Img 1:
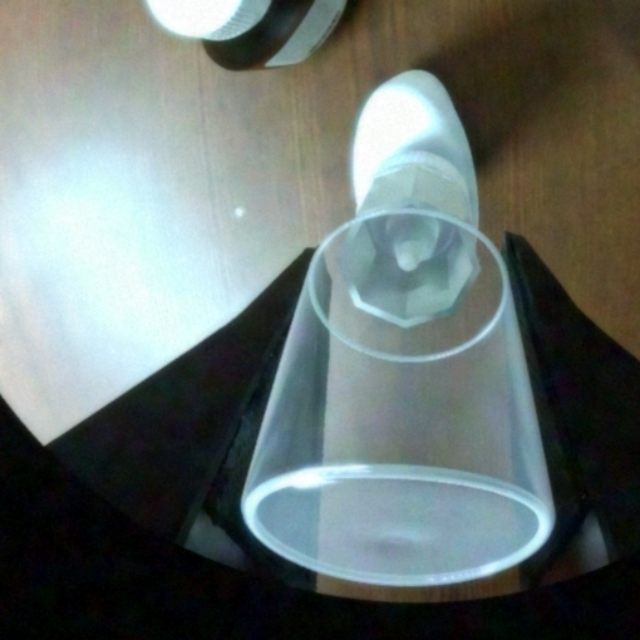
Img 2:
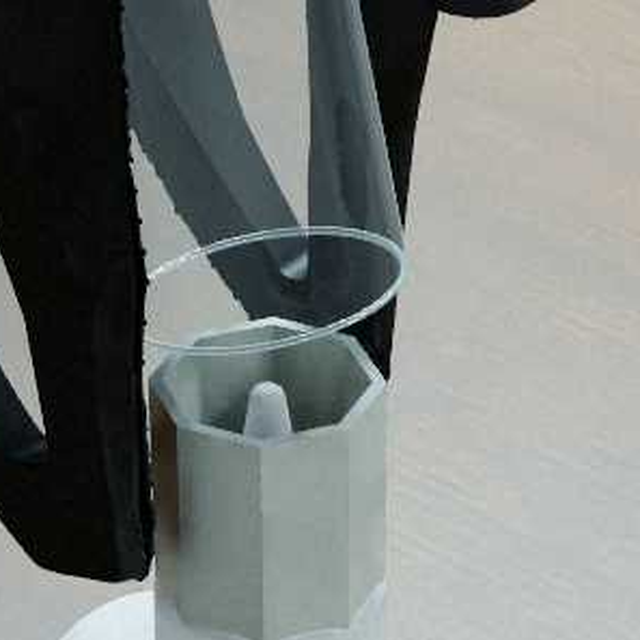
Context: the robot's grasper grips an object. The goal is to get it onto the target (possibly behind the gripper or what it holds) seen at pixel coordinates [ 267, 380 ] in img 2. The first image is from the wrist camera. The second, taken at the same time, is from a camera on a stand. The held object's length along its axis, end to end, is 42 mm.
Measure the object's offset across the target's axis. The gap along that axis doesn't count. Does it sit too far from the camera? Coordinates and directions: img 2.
No.
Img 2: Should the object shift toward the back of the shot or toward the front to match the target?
Toward the back
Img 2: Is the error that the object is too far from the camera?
No
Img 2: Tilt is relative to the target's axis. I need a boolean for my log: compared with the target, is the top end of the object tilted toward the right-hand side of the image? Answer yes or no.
no
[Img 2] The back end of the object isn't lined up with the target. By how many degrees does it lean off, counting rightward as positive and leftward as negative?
-9.6°
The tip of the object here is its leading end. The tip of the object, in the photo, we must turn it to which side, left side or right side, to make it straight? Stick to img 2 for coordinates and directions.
left
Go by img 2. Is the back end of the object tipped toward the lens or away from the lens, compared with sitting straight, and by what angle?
Away from the lens, 8.7°
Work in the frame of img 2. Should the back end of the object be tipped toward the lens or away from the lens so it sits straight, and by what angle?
Toward the lens, 8.7°
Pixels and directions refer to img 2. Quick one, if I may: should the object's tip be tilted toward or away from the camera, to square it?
Away
